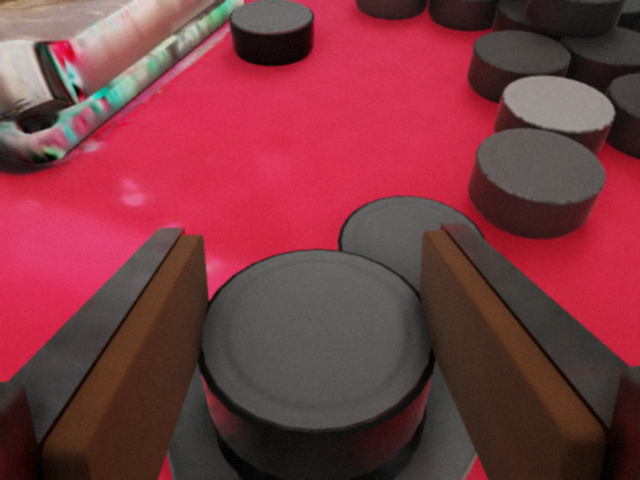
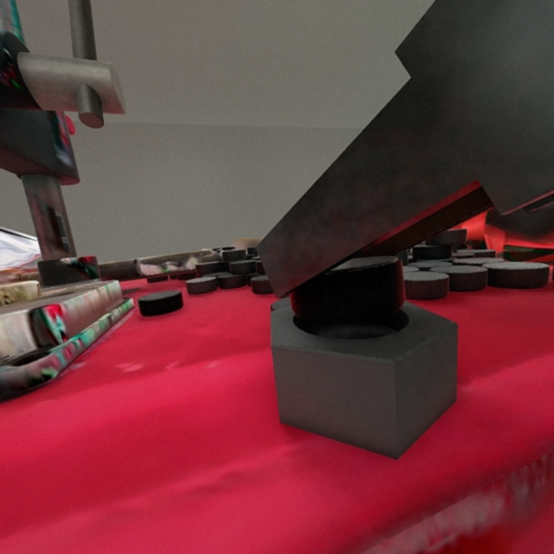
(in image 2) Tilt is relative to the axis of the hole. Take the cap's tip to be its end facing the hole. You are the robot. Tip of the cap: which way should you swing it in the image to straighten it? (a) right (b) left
b
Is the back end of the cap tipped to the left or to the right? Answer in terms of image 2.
left
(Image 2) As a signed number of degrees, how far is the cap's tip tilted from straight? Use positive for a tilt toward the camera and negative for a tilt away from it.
+2°
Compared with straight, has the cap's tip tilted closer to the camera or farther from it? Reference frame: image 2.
Closer to the camera.
